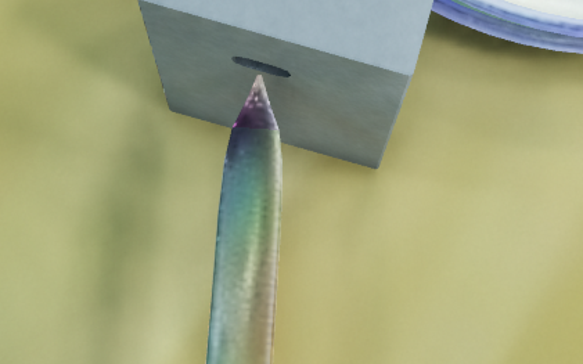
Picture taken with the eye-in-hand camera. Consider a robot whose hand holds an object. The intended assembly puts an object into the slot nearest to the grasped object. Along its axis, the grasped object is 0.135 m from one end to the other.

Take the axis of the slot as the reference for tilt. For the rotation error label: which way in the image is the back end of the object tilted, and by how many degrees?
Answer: Right, 13°
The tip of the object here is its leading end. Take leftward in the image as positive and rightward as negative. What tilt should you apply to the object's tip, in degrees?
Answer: -13°
